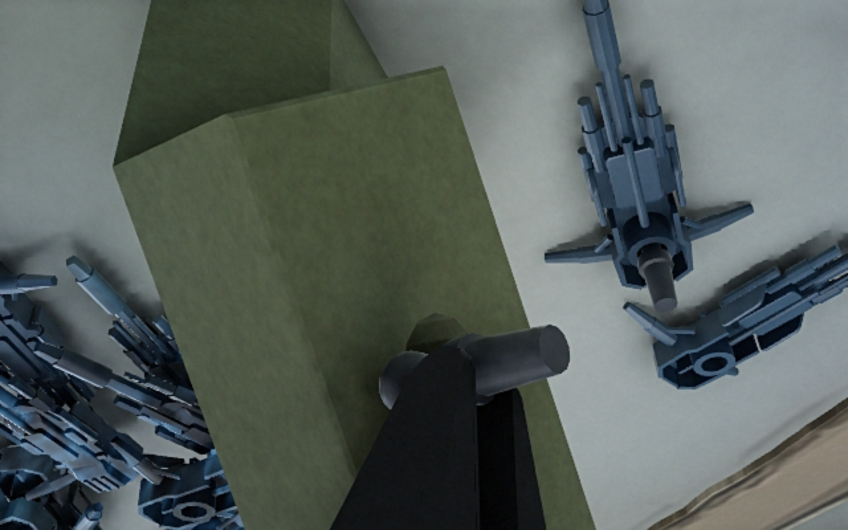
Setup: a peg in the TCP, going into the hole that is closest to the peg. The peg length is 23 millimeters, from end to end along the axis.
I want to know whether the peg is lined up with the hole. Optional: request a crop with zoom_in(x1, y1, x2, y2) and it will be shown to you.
zoom_in(130, 50, 610, 530)
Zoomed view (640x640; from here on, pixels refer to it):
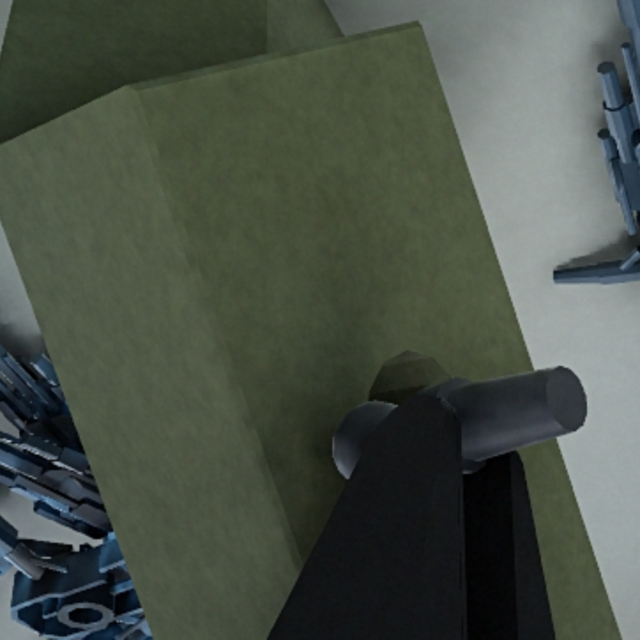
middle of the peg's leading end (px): (346, 453)
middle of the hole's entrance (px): (418, 422)
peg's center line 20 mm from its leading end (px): (534, 407)
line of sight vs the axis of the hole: 48°
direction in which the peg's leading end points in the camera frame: [-0.71, 0.25, 0.66]
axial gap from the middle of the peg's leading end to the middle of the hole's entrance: 0.29 cm
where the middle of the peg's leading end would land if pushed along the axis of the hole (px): (321, 456)
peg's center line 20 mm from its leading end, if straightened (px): (538, 430)

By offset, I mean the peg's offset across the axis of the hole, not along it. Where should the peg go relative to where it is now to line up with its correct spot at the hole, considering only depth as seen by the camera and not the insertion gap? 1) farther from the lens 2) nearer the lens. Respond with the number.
1

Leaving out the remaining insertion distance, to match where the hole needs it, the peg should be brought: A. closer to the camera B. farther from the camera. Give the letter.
B

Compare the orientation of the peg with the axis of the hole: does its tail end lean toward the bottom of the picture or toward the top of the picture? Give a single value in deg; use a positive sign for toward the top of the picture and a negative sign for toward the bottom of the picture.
5

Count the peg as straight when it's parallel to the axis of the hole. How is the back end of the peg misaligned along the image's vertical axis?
Tilted up
